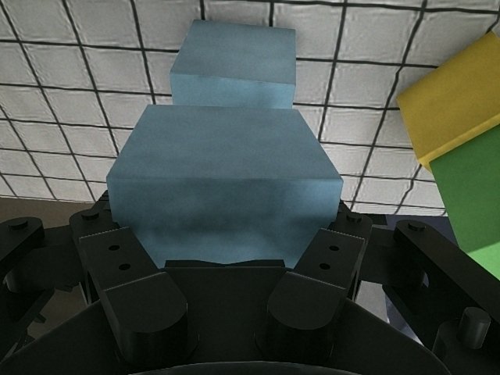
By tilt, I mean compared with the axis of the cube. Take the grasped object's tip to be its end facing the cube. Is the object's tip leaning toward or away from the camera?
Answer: It's leaning away from the camera.
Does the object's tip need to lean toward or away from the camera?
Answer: It needs to lean toward the camera.
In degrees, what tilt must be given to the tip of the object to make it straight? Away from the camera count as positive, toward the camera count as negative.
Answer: -19°
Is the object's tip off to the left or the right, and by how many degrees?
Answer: The left, 6°
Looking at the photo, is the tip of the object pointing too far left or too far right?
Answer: It's pointing too far left.
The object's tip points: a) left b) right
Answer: a
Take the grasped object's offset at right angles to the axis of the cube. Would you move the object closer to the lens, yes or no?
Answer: No
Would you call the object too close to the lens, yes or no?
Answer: Yes
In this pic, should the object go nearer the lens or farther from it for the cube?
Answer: Farther
